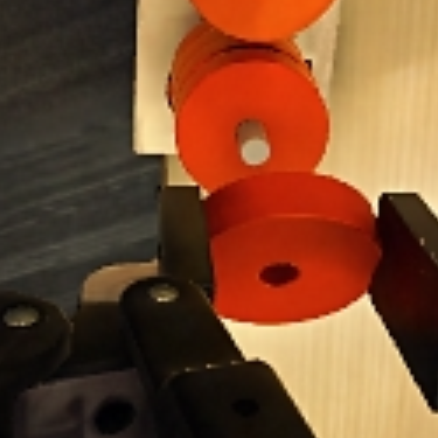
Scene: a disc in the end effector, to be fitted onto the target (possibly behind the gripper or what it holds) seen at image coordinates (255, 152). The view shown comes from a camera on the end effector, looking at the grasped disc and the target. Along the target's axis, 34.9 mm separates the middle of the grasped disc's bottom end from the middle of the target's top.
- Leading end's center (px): x=277, y=230
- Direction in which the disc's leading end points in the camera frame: [-0.04, -0.76, 0.64]
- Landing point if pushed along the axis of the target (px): x=256, y=154
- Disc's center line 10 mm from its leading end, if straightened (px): x=285, y=257
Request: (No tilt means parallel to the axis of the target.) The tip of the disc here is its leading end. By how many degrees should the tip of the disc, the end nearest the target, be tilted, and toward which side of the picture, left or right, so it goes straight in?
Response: 7° to the left
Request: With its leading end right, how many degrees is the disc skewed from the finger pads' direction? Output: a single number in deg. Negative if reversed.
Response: 0
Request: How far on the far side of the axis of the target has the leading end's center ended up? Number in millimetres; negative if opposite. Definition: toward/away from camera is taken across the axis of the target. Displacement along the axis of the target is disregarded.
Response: 0.6
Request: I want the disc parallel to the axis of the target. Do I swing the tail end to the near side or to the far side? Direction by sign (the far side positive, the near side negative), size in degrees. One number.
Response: -24
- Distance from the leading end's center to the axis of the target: 0.6 mm
